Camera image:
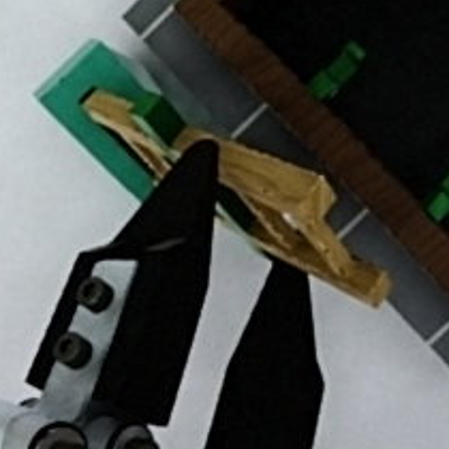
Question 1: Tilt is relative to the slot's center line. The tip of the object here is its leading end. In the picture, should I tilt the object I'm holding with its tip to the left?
No
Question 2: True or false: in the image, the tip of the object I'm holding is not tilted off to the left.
False
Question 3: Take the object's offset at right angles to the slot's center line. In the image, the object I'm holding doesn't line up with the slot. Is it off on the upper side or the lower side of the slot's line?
upper
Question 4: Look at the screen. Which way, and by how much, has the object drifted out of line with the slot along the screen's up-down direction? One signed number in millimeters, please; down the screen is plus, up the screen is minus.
-1 mm
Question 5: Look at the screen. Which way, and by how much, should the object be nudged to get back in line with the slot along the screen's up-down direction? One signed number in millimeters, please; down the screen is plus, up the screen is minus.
+1 mm
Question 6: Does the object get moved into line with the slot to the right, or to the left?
right
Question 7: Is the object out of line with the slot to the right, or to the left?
left
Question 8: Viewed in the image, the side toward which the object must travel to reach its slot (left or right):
Right
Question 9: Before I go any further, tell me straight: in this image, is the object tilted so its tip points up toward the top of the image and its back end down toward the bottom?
Yes
